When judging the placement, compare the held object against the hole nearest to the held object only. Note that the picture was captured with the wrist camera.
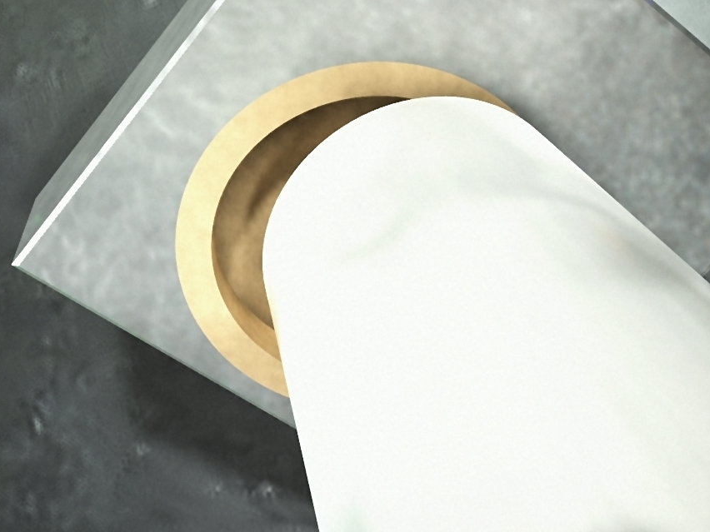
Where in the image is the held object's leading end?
[419, 237]
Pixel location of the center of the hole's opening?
[376, 247]
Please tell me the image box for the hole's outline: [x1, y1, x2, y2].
[211, 96, 533, 383]
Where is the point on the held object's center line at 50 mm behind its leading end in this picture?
[503, 381]
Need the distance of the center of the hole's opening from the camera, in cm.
27.0 cm
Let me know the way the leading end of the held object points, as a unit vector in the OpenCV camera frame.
[-0.34, -0.48, 0.81]
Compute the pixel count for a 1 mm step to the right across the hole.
4.8
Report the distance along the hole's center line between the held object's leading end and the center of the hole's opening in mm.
6.9 mm
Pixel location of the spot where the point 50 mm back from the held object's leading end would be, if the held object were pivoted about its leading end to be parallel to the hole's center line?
[452, 369]
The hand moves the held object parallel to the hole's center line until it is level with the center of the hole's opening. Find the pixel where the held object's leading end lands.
[415, 223]
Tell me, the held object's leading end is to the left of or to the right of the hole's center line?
right
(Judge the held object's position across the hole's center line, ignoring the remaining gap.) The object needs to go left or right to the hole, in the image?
Left
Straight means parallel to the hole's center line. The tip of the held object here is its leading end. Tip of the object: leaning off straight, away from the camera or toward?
Toward
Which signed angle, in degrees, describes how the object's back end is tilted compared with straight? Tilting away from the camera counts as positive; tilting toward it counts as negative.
+6.2°
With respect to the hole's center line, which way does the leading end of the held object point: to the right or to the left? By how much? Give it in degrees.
left, 9.6 degrees
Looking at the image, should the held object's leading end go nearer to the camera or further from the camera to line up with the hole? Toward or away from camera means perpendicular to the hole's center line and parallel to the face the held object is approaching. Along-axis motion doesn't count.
further
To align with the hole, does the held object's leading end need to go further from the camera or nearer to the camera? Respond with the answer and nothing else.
further
